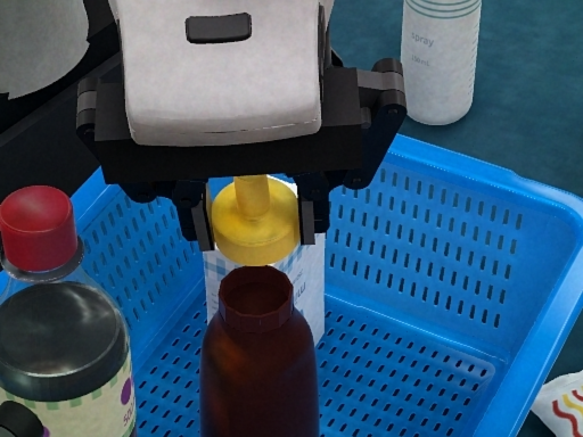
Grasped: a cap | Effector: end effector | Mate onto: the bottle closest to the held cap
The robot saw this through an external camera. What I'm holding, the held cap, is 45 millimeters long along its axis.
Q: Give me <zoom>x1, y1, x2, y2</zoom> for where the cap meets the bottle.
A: <zoom>170, 130, 390, 350</zoom>
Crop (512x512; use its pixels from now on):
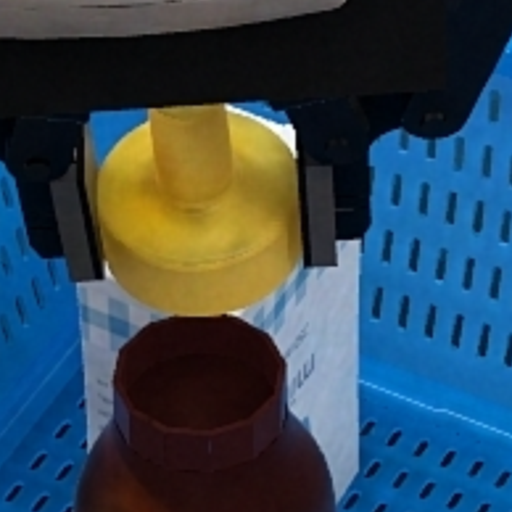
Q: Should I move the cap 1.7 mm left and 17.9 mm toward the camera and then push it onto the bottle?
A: No. Swing the cap's rear end 4 degrees right and 8 degrees away from the camera, pivoting on its bottom. Then make that move, and slide it straight on.
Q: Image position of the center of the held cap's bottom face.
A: (204, 236)
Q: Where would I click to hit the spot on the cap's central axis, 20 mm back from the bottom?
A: (195, 172)
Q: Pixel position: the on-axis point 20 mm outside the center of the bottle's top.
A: (197, 300)
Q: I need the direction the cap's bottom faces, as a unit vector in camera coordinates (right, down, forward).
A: [0.07, 0.63, 0.78]
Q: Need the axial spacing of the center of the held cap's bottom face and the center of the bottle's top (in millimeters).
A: 20.1
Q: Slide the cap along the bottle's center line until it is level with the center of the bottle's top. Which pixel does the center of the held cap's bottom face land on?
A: (206, 308)
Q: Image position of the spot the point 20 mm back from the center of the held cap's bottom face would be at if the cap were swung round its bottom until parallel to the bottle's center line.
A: (202, 161)
